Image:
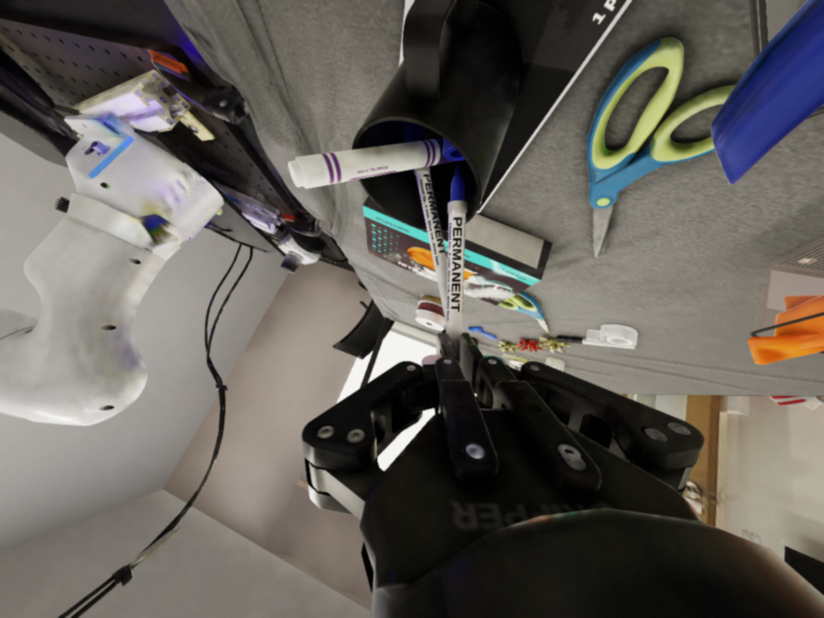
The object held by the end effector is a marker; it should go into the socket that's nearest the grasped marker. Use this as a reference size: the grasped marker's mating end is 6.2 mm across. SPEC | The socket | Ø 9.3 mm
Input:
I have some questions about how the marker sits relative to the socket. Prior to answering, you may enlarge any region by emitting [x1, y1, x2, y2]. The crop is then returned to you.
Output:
[410, 120, 510, 220]
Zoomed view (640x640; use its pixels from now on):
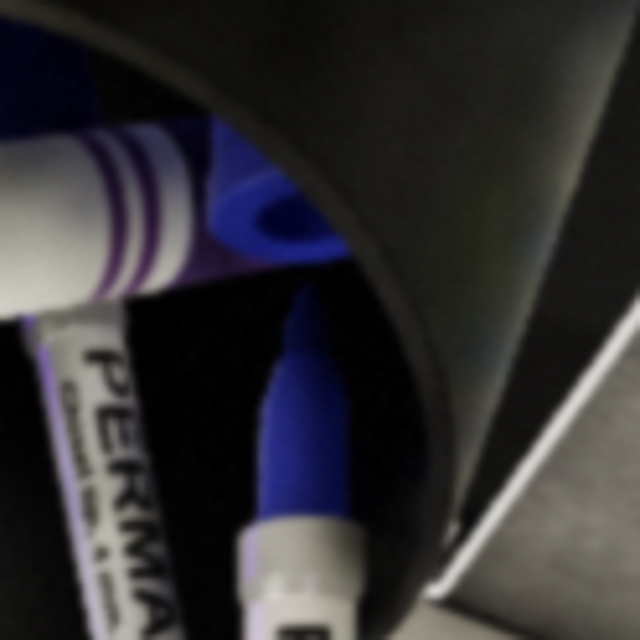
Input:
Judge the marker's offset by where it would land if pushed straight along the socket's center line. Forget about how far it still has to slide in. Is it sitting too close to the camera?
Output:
Yes
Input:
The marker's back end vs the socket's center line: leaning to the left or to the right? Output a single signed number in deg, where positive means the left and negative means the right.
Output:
0
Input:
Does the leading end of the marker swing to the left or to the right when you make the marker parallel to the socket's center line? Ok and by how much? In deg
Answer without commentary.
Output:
0 deg
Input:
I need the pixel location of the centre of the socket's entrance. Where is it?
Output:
(306, 218)
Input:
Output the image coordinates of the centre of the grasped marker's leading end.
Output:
(307, 288)
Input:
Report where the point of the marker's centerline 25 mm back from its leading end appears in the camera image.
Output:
(300, 558)
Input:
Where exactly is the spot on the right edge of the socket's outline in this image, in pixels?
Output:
(357, 215)
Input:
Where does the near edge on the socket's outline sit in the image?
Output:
(307, 193)
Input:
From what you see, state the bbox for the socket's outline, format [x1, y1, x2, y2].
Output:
[257, 194, 356, 242]
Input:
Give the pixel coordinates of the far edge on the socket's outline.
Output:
(306, 242)
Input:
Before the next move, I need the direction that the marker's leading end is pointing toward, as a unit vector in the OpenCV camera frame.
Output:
[0.01, -1.00, -0.10]
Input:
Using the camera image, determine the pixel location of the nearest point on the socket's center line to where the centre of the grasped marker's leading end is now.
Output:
(304, 303)
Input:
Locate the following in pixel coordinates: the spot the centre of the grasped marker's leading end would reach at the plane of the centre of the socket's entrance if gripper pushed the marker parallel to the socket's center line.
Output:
(310, 202)
